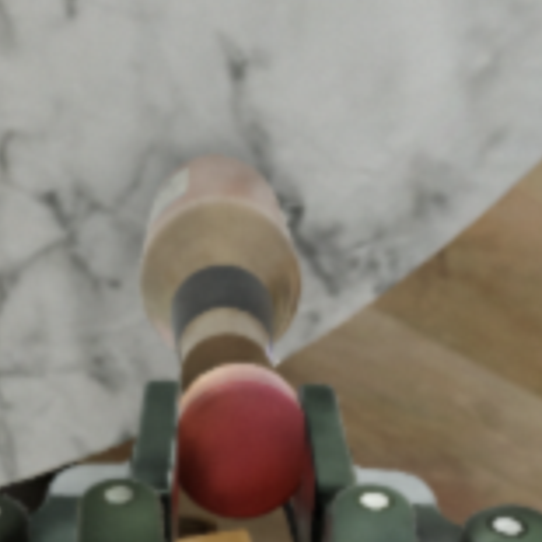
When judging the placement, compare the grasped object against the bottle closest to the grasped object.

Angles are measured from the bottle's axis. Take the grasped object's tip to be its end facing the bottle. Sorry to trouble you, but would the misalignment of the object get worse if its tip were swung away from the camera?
Yes
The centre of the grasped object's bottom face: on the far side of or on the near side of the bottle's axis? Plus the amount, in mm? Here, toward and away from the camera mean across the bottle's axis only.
2 mm to the near side
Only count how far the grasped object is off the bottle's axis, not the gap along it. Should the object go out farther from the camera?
Yes
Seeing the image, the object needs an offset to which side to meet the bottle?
The left
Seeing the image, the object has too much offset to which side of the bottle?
The right
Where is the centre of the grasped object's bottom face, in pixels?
(238, 428)
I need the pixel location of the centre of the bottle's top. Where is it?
(226, 378)
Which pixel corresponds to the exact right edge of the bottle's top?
(274, 374)
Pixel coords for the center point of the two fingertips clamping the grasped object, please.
(239, 425)
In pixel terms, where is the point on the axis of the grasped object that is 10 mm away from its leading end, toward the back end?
(241, 441)
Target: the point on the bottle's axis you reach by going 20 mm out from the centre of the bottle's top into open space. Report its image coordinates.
(229, 412)
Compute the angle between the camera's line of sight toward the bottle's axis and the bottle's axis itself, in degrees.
20
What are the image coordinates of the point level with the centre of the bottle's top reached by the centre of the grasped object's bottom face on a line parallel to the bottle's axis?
(233, 367)
